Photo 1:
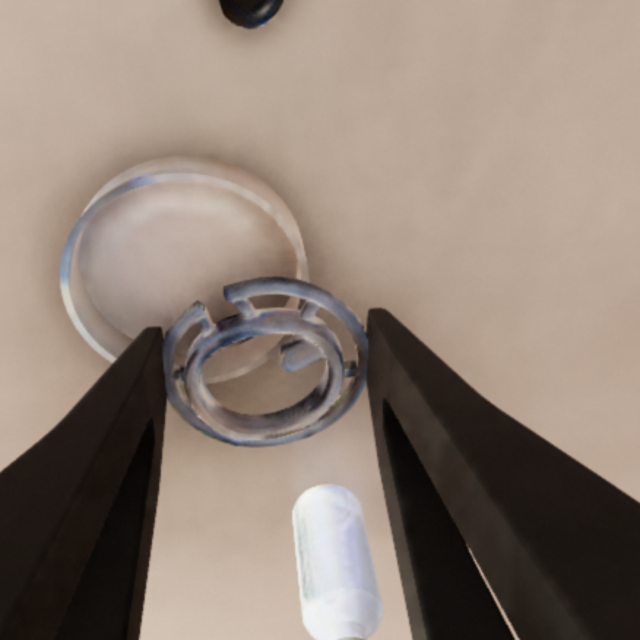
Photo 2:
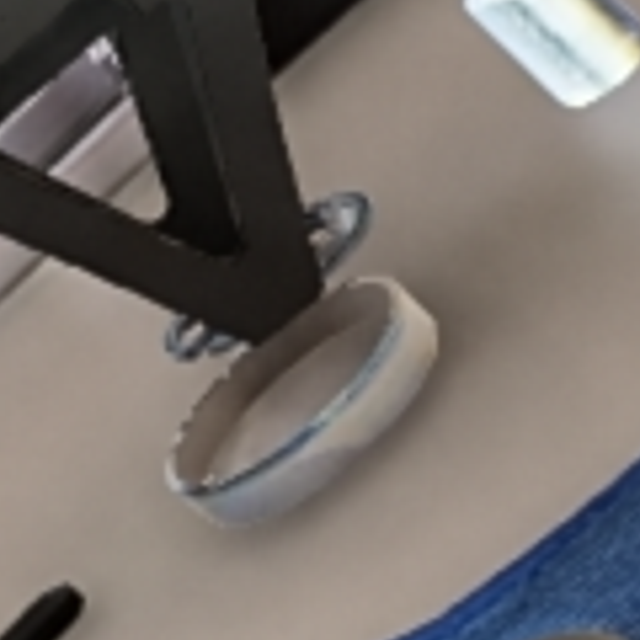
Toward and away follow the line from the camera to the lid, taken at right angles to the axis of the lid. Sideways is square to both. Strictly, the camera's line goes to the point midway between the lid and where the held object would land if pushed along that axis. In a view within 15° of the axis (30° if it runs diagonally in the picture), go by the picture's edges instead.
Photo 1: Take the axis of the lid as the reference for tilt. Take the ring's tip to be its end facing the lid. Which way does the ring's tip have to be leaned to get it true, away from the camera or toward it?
Away

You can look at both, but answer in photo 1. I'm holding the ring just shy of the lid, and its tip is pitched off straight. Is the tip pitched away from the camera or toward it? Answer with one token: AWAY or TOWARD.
TOWARD

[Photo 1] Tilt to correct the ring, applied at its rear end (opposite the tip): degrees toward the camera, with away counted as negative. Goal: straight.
4°

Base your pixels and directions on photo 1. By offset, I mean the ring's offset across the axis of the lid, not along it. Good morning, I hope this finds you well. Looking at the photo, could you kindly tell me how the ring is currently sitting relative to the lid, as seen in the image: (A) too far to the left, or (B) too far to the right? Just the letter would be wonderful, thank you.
B

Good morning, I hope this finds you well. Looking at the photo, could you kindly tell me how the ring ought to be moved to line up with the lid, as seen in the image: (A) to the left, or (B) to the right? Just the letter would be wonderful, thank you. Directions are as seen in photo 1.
A

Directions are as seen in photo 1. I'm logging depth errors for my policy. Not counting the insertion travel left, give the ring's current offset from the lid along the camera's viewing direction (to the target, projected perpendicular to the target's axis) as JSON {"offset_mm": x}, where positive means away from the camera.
{"offset_mm": 9}

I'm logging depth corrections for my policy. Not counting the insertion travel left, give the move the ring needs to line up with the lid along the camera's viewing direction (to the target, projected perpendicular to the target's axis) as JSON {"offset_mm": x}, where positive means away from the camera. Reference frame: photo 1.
{"offset_mm": -9}
